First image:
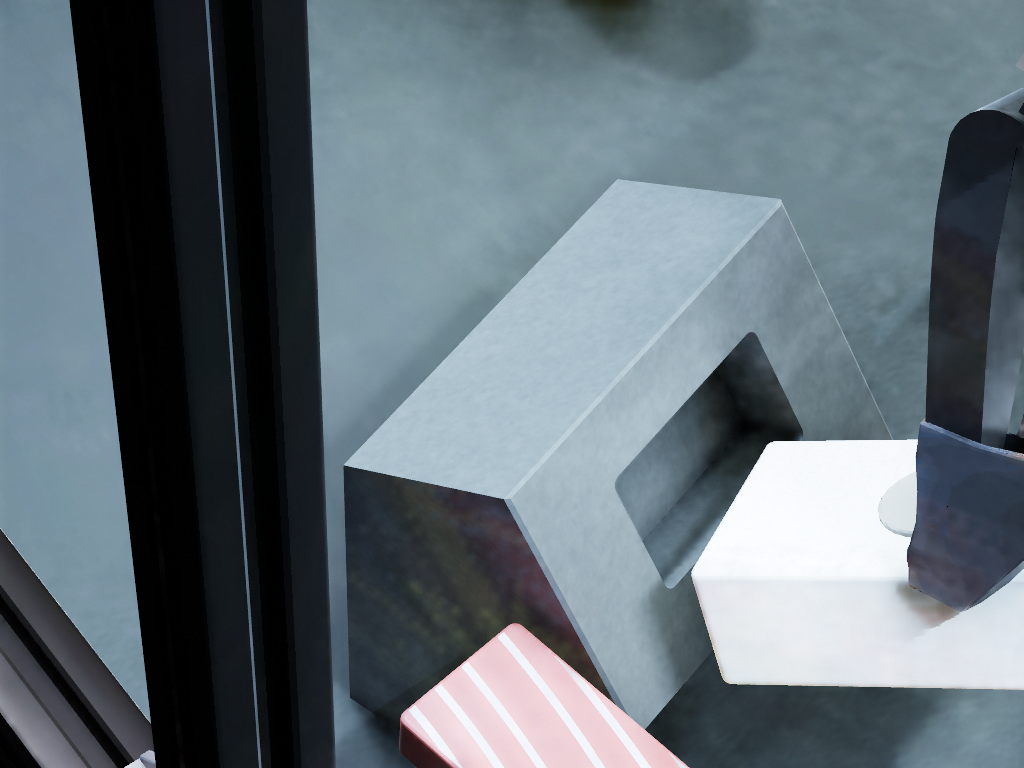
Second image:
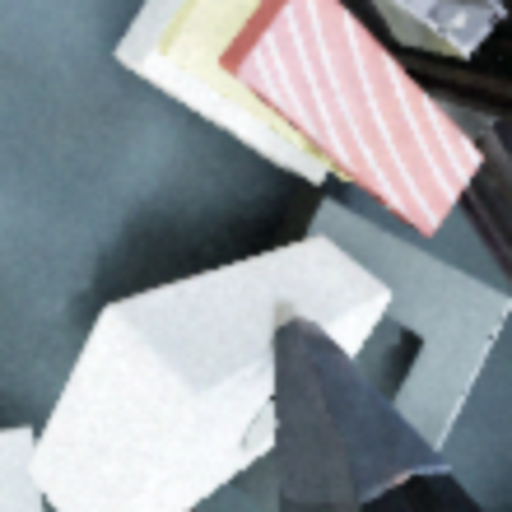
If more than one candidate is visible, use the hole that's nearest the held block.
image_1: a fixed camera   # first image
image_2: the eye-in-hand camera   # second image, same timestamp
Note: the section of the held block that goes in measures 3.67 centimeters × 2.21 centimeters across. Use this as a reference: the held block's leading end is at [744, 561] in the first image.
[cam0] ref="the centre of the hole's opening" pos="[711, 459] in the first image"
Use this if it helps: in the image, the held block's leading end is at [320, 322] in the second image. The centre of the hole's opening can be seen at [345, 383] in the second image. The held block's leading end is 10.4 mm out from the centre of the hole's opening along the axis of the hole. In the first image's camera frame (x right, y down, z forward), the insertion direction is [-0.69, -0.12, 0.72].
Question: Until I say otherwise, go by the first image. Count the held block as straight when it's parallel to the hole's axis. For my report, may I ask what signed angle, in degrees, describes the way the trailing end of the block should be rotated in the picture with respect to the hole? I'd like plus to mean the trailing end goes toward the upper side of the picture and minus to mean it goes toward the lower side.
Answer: -11°
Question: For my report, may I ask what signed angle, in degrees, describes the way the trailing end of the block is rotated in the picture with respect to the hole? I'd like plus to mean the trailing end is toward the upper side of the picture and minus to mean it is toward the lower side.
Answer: +11°
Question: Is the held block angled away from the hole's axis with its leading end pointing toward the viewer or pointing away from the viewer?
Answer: toward
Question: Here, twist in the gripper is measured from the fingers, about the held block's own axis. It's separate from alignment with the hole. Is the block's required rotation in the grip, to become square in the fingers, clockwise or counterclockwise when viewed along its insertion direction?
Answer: Clockwise
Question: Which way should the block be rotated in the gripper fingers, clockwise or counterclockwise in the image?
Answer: Clockwise
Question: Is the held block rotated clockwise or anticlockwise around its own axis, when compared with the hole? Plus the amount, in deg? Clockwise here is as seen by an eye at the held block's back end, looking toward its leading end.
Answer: clockwise, 8°
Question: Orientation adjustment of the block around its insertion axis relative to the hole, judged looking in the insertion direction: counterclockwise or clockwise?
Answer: counterclockwise
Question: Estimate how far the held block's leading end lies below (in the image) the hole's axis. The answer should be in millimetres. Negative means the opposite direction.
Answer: 15
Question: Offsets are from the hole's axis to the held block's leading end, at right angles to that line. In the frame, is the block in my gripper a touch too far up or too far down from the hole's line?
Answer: down
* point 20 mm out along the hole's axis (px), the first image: [804, 477]
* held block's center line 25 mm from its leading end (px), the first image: [892, 561]
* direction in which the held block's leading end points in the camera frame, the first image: [-0.88, 0.02, 0.47]
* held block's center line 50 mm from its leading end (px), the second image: [186, 394]
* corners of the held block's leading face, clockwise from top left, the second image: [320, 231], [395, 292], [319, 412], [252, 348]
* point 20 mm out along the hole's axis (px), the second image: [325, 392]
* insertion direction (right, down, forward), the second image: [0.33, 0.25, 0.91]
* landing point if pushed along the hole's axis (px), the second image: [330, 321]
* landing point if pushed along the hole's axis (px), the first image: [696, 550]
